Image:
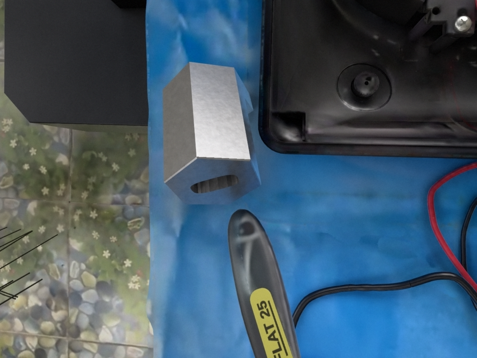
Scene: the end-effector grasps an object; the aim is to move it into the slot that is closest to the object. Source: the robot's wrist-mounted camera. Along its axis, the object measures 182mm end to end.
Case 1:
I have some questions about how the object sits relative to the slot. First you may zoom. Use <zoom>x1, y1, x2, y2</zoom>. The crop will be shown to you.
<zoom>100, 118, 340, 358</zoom>
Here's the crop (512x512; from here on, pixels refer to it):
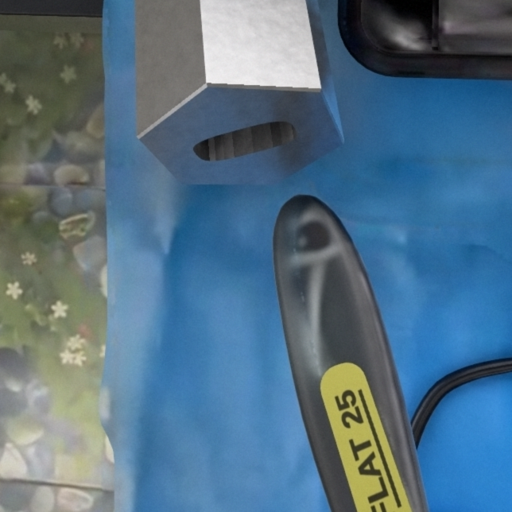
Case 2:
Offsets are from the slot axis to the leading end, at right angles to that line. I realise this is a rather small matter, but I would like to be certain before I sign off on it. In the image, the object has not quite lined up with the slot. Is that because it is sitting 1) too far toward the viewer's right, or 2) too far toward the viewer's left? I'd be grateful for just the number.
1
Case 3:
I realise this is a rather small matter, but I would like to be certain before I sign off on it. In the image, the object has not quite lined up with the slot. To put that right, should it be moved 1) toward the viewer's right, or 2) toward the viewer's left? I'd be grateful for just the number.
2
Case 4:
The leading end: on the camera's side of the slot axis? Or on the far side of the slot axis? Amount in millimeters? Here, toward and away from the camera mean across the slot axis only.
21 mm to the far side
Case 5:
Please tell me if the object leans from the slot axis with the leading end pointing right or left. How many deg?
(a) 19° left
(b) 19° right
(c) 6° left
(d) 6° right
c
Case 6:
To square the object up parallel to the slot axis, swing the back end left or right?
Left
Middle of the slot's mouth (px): (245, 141)
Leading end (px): (297, 196)
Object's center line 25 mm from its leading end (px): (324, 300)
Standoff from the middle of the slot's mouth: 3 mm
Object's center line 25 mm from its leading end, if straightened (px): (312, 302)
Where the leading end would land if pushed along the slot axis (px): (295, 183)
